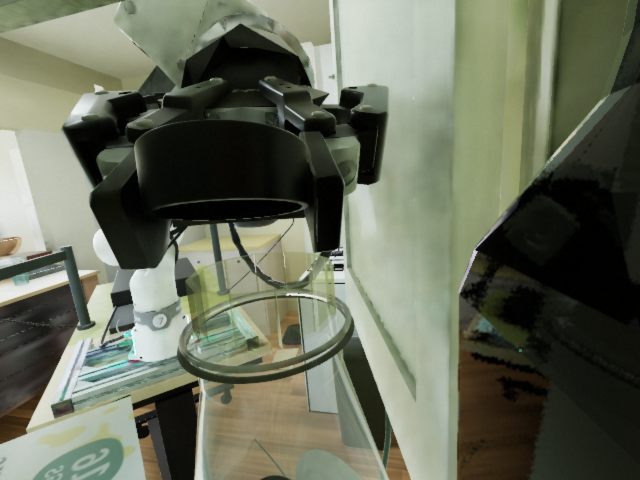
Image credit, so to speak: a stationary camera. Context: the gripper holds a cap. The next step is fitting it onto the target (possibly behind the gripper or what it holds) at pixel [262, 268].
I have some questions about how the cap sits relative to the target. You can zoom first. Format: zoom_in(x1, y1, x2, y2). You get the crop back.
zoom_in(80, 20, 400, 340)
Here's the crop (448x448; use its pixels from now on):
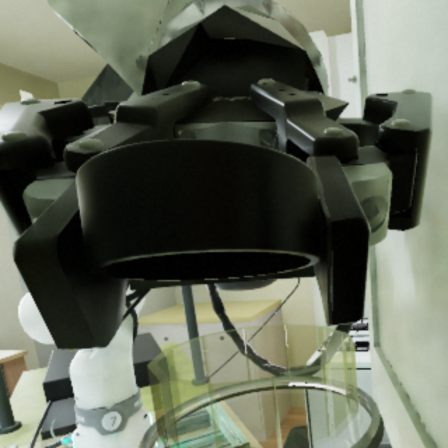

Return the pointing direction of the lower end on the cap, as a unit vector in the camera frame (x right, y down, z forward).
[0.07, 1.00, -0.01]

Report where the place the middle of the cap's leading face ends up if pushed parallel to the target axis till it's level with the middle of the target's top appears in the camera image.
[222, 339]

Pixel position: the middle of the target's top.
[255, 347]

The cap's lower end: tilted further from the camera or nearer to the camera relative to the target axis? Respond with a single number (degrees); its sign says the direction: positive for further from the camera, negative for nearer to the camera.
-11.7

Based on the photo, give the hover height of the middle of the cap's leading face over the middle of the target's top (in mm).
12.8 mm

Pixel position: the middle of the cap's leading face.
[212, 270]

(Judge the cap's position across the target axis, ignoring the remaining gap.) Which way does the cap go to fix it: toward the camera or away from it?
Toward the camera, 8.4 mm.

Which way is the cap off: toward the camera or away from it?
Away from the camera, 8.4 mm.

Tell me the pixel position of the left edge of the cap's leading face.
[93, 275]

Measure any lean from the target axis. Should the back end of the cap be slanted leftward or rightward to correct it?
It should be slanted leftward.

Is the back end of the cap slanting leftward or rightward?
It slants rightward.
